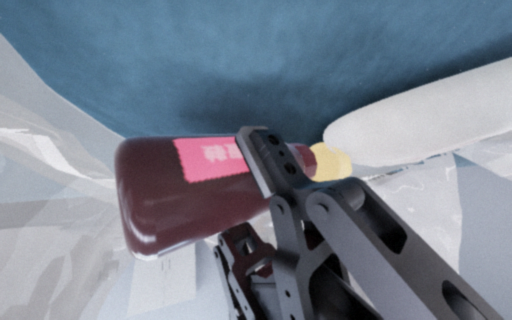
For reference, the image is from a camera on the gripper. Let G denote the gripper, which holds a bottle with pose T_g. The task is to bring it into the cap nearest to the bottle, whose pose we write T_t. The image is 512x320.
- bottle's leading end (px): (298, 163)
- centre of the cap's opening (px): (318, 165)
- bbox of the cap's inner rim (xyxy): [302, 144, 338, 186]
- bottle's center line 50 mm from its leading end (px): (255, 172)
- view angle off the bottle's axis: 38 degrees
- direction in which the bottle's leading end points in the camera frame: [0.78, -0.12, 0.62]
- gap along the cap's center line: 19 mm
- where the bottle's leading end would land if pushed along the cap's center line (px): (312, 165)
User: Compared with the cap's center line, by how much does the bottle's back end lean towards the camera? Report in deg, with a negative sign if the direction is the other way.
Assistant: 7
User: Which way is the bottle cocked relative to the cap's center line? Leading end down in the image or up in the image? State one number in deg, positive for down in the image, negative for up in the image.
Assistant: -13
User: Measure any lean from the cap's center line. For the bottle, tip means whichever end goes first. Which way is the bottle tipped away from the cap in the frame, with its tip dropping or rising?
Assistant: rising
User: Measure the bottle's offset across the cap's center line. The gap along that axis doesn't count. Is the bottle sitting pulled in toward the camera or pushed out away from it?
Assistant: Pushed out away from the camera, 7 mm.
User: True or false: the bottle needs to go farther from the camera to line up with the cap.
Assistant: False
